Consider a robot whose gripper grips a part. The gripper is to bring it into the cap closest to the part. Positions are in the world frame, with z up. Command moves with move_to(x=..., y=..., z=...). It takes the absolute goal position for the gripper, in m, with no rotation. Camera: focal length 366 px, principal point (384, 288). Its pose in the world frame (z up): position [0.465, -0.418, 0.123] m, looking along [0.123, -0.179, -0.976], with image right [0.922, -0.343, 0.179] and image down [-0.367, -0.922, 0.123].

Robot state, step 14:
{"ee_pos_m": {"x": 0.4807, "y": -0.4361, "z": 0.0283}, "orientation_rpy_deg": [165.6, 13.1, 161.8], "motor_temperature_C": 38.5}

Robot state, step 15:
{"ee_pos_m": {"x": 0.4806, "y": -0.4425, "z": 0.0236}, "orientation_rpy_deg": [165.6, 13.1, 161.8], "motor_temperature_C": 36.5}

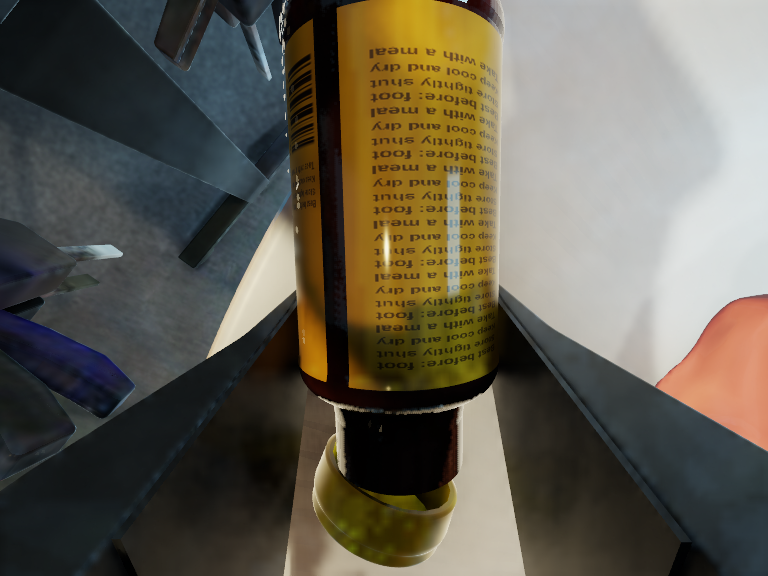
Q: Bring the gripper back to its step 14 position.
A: move_to(x=0.4807, y=-0.4361, z=0.0283)

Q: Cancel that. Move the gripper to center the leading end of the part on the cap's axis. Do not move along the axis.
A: move_to(x=0.4828, y=-0.4443, z=0.0146)

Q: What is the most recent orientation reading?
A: [165.6, 13.1, 161.8]

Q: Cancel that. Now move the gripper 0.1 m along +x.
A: move_to(x=0.5806, y=-0.4425, z=0.0236)
